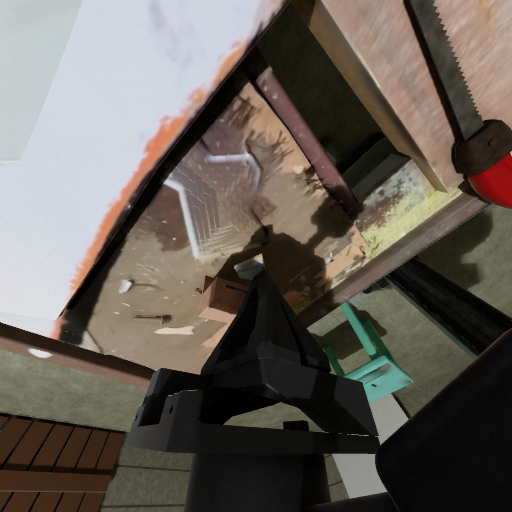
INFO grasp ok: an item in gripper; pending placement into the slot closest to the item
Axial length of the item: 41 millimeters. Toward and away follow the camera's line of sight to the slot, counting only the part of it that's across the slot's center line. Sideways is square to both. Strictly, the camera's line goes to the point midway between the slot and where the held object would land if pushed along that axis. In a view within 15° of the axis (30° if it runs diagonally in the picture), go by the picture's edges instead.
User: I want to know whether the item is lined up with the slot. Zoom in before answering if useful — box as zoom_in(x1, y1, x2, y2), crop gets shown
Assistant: zoom_in(200, 220, 300, 320)
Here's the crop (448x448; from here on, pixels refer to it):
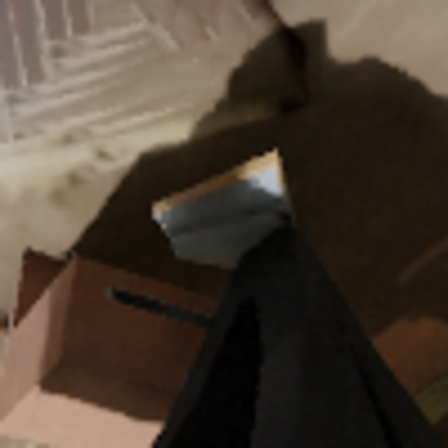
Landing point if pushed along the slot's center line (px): (152, 301)
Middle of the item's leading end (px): (193, 261)
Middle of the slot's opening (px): (168, 310)
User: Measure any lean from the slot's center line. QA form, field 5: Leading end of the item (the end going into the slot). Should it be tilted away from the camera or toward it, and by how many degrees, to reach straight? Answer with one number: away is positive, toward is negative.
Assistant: -11°
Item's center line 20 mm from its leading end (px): (227, 215)
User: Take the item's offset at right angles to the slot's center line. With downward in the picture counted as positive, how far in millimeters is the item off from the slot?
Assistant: -4 mm
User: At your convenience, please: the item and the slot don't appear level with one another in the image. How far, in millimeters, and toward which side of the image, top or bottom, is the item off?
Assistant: Toward the top, 4 mm
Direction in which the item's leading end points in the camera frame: [-0.35, 0.50, 0.79]
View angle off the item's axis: 30°
